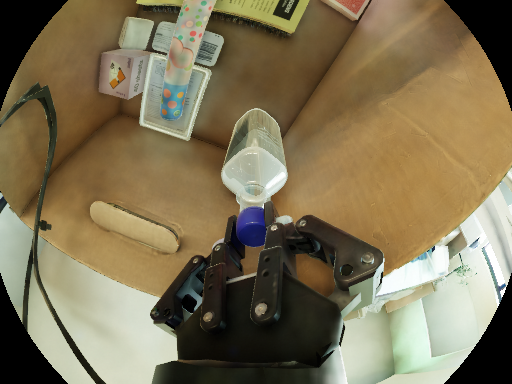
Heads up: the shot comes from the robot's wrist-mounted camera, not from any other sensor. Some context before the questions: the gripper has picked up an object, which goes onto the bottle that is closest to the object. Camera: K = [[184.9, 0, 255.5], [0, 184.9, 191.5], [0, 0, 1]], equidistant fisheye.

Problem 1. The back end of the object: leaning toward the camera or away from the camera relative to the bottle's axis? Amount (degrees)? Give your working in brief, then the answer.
If it were straight, the object would be seen about 53° from end-on
It's seen about 40° from end-on
Its back end leans 53 - 40 = 13° toward the camera, so its leading end points away from the camera
Answer: 13° toward
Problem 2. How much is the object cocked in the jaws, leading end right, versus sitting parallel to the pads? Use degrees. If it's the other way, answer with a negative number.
1
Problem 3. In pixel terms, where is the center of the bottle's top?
(252, 213)
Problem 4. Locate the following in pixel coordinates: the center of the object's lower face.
(254, 218)
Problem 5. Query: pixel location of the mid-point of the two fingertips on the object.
(254, 216)
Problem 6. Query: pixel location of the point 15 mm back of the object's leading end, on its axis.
(254, 230)
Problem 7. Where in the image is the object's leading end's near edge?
(254, 205)
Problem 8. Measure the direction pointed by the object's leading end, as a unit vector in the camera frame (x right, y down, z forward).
[-0.04, -0.53, 0.85]
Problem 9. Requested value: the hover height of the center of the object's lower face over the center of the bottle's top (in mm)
6.2
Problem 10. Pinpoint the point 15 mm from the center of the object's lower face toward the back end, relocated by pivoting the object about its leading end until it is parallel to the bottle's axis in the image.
(253, 233)
